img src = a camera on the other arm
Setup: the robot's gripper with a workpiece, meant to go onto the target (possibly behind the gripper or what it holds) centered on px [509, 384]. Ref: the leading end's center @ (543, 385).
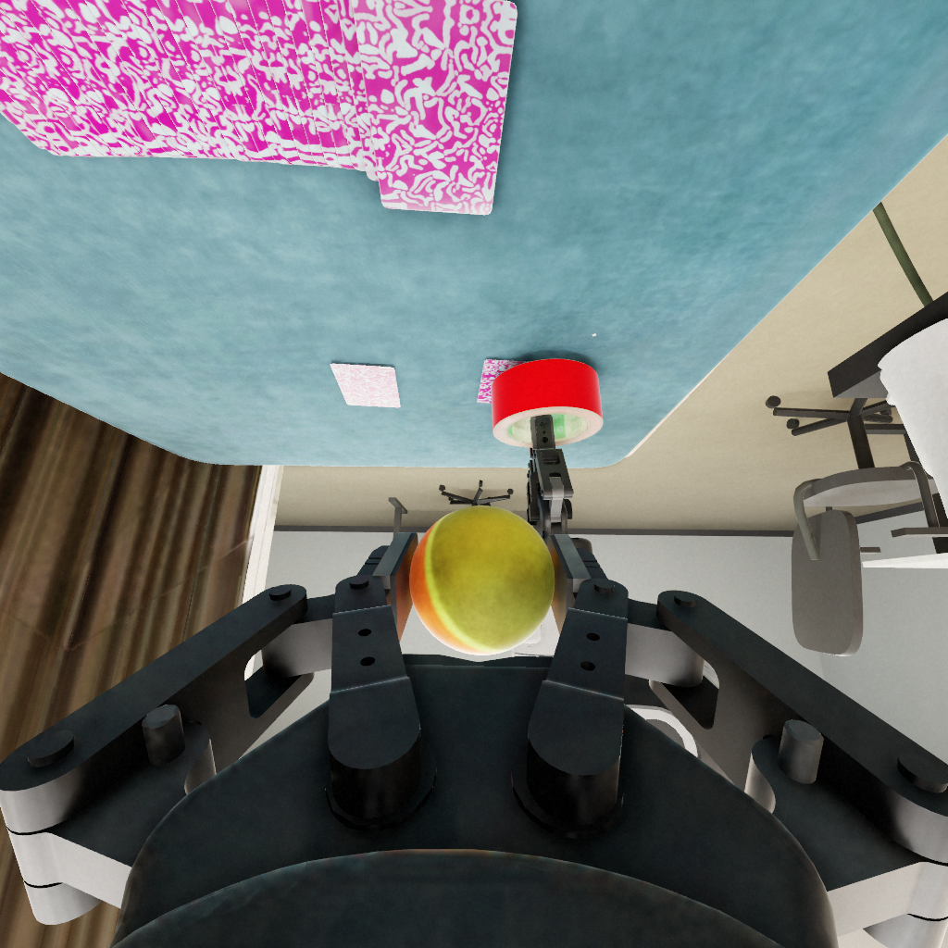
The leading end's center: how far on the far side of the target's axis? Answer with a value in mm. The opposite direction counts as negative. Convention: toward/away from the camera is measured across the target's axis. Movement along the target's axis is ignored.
-8
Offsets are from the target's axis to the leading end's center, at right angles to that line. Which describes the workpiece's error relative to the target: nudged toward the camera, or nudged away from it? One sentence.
It's nudged toward the camera.
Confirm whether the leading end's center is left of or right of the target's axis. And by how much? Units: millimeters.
right, 32 mm
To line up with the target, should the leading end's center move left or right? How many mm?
left, 32 mm
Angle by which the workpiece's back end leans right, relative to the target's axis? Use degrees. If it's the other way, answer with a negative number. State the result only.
2.3
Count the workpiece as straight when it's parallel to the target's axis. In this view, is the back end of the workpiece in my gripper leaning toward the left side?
No
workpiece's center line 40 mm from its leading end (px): (546, 425)
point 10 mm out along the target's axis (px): (509, 393)
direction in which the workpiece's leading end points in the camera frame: [-0.03, -0.96, 0.27]
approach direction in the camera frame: [0.02, -0.96, 0.28]
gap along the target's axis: 7 mm
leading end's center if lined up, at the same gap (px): (509, 391)
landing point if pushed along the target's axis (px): (543, 379)
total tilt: 2.5 degrees
